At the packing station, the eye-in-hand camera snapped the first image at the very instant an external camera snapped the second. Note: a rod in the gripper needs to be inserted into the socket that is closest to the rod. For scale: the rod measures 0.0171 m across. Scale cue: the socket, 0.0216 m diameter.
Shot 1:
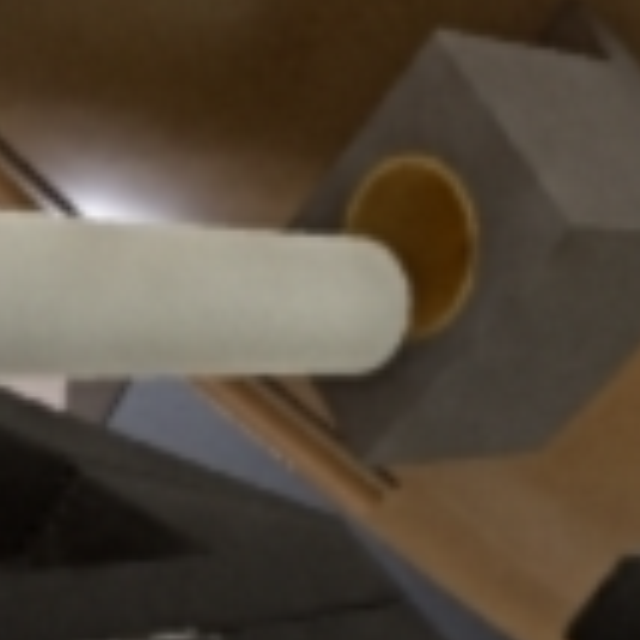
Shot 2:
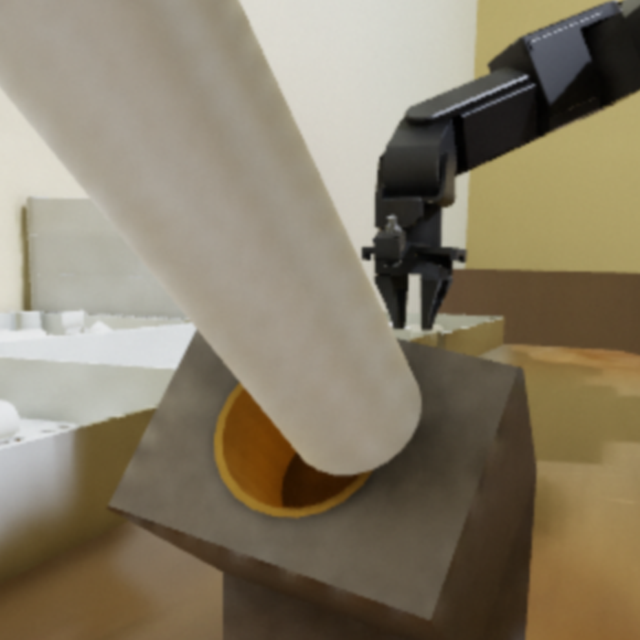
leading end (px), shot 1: (355, 305)
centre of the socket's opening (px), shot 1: (407, 247)
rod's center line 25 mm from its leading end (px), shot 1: (229, 301)
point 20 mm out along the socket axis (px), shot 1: (296, 242)
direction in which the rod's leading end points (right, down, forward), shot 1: [0.73, 0.09, 0.68]
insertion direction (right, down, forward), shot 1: [0.81, 0.08, 0.58]
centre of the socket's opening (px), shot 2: (299, 429)
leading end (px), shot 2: (354, 412)
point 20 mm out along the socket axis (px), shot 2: (242, 360)
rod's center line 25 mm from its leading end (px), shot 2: (275, 286)
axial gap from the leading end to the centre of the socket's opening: 4.9 mm
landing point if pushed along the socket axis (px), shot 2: (363, 427)
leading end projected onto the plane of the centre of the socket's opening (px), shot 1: (381, 305)

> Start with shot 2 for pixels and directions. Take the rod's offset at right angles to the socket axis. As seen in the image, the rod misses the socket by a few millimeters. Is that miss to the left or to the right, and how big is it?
To the right, 8.7 mm

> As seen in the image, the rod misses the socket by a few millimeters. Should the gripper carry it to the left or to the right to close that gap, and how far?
To the left, 8.7 mm

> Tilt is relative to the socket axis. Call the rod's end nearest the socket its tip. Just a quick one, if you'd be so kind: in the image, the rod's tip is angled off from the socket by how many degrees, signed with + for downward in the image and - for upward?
+6°

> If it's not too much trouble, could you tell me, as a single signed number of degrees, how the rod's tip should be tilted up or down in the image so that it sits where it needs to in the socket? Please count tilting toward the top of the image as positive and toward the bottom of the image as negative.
+6°
